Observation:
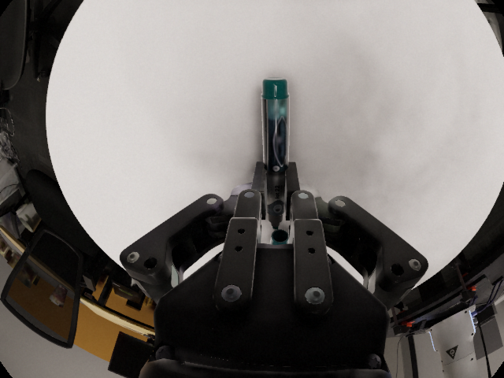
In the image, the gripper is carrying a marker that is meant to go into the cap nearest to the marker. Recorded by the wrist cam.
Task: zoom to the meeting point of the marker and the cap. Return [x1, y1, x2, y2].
[220, 190, 320, 290]
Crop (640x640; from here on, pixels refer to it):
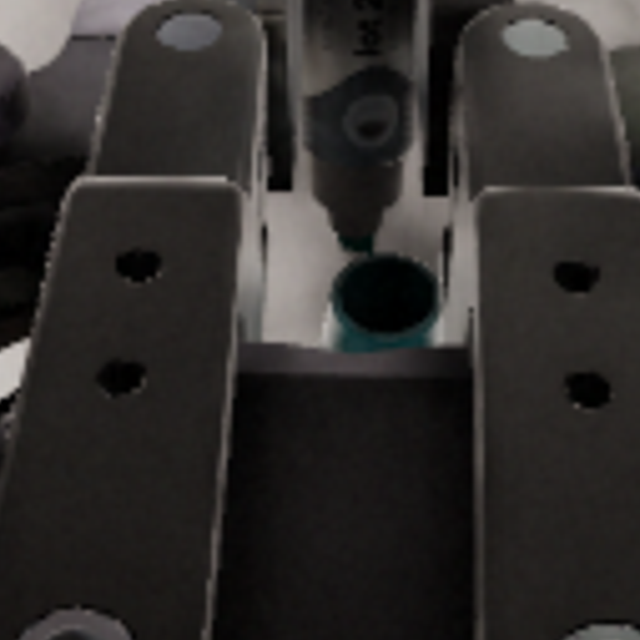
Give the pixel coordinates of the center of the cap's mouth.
(387, 294)
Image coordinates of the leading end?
(360, 247)
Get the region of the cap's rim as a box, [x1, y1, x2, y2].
[338, 258, 435, 333]
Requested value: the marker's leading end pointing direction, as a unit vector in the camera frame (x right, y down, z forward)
[0.06, 0.77, 0.63]
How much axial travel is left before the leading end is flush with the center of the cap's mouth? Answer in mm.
12 mm
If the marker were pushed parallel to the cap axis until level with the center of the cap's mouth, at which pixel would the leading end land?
(358, 304)
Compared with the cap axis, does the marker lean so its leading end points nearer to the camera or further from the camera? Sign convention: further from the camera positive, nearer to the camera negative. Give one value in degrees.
1
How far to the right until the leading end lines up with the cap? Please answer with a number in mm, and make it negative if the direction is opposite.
4
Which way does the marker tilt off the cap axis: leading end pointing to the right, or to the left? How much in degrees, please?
1 degree right
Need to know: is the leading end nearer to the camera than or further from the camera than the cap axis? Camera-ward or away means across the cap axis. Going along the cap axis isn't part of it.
nearer
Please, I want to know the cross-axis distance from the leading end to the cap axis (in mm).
4
